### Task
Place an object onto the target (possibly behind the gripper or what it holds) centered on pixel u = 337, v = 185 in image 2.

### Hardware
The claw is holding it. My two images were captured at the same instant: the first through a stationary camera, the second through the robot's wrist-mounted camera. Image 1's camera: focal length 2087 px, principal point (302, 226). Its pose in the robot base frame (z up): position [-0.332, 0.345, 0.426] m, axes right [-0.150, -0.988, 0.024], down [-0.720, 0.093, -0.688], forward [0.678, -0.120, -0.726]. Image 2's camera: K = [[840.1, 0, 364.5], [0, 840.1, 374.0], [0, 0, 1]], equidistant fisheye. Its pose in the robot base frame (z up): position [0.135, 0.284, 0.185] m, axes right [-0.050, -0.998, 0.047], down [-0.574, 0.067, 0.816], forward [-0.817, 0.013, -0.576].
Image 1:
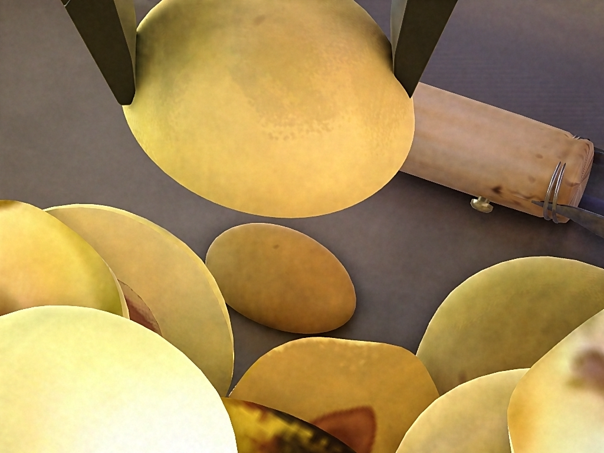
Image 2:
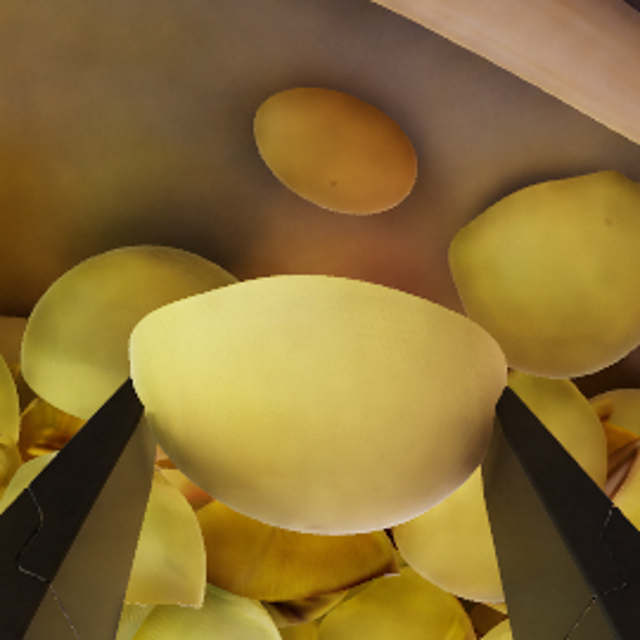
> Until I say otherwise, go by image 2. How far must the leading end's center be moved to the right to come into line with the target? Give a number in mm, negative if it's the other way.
4
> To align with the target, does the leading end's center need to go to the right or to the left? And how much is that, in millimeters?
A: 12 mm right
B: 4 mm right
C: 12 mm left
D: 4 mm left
B
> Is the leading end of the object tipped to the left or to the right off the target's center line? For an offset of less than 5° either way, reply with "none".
none
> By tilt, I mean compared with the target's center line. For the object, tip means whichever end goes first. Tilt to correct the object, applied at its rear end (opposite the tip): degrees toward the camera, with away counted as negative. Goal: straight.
11°
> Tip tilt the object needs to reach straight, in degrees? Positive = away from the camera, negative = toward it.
+11°
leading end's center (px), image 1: (266, 104)
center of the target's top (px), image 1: (279, 249)
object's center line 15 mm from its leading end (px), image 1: (266, 64)
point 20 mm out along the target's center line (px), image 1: (280, 192)
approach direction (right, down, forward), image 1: [-0.02, 0.69, 0.73]
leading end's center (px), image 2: (323, 369)
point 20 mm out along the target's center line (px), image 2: (339, 252)
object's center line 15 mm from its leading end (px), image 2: (323, 448)
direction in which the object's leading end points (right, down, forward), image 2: [-0.02, -0.91, 0.41]
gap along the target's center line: 49 mm
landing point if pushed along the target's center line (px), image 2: (319, 185)
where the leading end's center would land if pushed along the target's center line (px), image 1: (264, 249)
